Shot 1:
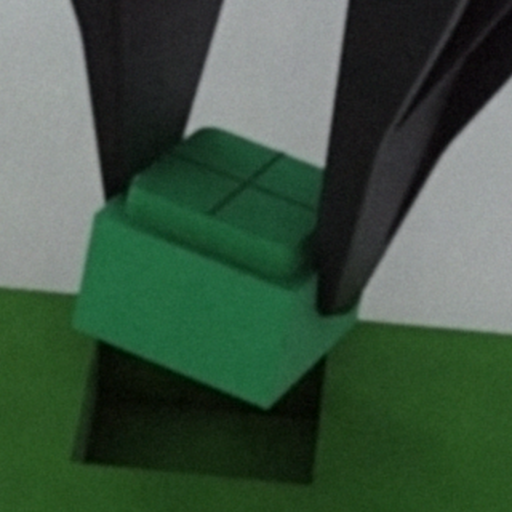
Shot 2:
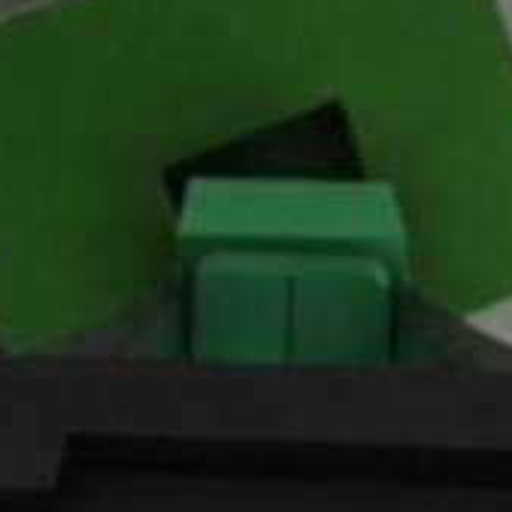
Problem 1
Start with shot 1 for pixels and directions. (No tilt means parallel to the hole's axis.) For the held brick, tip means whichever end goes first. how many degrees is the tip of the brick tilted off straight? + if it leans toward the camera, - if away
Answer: +5°
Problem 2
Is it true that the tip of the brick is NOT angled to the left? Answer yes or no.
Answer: no
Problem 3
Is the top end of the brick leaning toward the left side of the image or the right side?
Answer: Right side
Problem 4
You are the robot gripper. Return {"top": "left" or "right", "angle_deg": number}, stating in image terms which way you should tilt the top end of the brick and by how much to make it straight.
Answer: {"top": "left", "angle_deg": 8}
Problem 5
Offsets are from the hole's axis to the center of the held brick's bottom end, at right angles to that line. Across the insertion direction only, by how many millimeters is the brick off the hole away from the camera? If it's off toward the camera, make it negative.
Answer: +3.2 mm
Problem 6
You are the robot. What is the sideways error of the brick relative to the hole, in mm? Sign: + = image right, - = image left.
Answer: +1.4 mm
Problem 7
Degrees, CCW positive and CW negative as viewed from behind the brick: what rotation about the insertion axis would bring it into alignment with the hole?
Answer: 21°
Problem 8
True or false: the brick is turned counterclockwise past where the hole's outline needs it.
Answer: False
